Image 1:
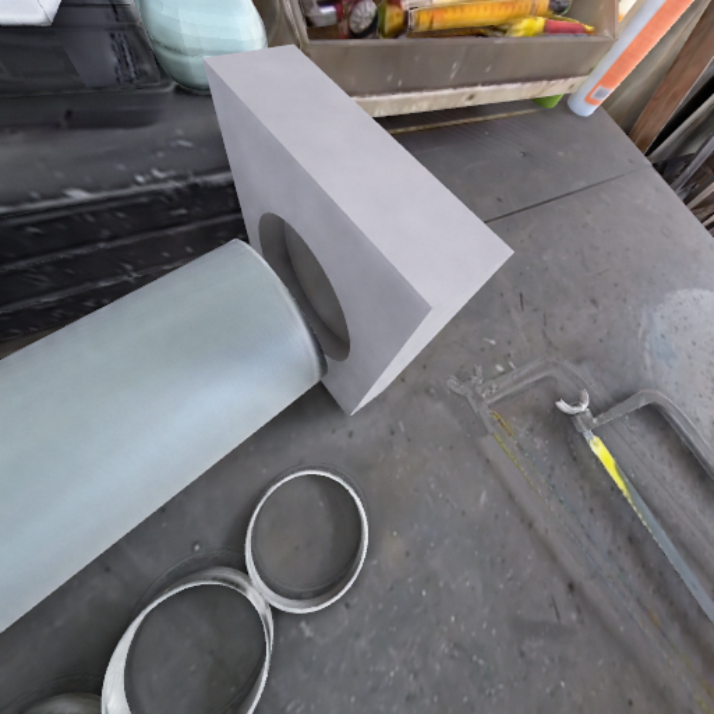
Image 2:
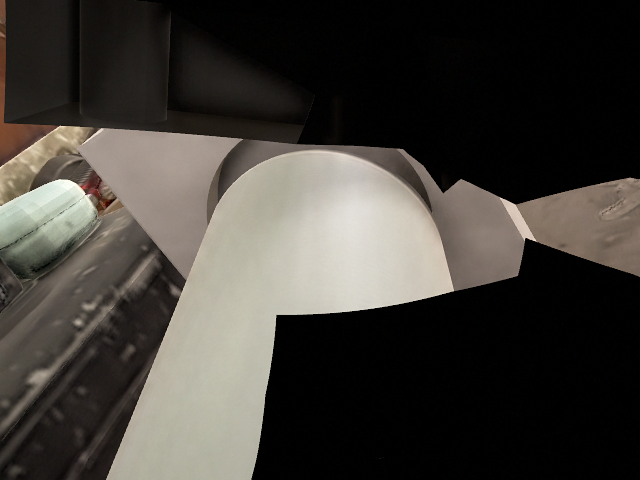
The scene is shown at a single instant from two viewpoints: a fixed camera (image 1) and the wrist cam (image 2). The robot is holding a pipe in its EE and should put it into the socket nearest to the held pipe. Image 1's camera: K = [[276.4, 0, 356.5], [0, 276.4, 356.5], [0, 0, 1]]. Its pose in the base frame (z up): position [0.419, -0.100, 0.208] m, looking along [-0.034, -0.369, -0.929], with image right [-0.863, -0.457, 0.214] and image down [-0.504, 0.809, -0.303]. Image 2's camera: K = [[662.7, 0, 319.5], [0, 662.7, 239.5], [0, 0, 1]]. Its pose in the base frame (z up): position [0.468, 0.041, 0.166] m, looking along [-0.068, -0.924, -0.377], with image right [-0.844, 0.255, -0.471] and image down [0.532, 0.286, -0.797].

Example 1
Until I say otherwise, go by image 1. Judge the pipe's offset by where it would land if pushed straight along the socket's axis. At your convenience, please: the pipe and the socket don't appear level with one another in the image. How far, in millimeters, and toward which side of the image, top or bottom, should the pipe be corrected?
Toward the top, 2.8 mm
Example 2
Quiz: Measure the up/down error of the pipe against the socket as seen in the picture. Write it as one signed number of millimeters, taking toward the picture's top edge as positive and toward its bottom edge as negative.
-2.8 mm
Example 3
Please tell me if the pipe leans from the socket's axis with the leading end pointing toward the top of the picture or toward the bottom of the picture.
up
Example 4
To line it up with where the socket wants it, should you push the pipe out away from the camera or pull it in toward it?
Pull in
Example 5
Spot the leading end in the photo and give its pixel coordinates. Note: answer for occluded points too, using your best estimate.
x=281, y=313
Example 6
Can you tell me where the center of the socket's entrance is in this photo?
x=302, y=295
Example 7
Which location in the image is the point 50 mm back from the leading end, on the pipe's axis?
x=184, y=377
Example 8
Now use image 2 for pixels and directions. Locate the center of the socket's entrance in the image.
x=318, y=227
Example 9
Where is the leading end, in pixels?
x=323, y=259
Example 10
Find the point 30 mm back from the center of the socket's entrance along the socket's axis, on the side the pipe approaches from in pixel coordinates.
x=305, y=275
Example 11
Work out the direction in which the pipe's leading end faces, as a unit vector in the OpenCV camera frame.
[0.04, -0.48, 0.87]
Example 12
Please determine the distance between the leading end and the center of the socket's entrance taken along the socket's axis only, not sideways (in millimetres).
12.1 mm
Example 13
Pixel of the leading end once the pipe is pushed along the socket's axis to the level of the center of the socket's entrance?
x=327, y=240
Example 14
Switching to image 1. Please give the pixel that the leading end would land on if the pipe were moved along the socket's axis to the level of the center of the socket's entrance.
x=302, y=302
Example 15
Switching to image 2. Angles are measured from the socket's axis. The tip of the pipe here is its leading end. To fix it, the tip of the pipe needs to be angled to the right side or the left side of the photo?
It needs to be angled to the right side.
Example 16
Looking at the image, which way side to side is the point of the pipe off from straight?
Left
